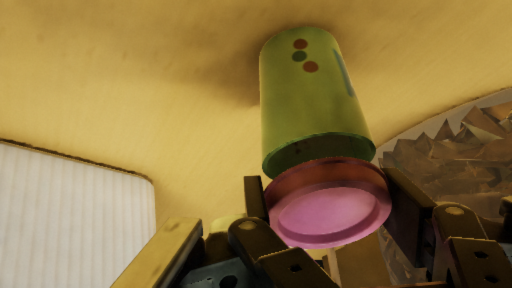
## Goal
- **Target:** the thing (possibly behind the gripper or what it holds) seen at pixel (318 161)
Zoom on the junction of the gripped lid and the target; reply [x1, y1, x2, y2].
[220, 30, 470, 280]
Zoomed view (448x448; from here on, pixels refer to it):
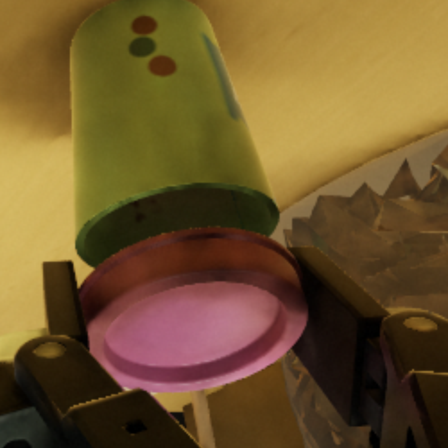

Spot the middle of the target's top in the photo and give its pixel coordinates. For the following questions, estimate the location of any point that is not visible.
(176, 236)

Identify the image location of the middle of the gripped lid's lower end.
(185, 300)

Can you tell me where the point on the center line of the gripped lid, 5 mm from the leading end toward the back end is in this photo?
(190, 320)

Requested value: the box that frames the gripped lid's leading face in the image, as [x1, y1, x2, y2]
[72, 226, 300, 360]

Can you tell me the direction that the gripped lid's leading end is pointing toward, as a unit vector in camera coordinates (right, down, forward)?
[-0.09, -0.74, 0.67]

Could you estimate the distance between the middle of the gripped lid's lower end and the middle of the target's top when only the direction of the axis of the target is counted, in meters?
0.0139 m

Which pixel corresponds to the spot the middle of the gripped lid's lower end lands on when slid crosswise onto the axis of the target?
(187, 295)

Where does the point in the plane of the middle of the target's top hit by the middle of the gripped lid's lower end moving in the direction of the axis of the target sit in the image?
(175, 242)

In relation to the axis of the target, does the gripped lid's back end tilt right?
Yes

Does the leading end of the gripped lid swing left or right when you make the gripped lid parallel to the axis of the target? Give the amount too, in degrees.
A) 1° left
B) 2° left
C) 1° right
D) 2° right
D

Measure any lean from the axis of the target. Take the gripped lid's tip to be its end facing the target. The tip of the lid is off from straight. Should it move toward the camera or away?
toward

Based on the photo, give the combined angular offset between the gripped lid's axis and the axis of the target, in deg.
13°
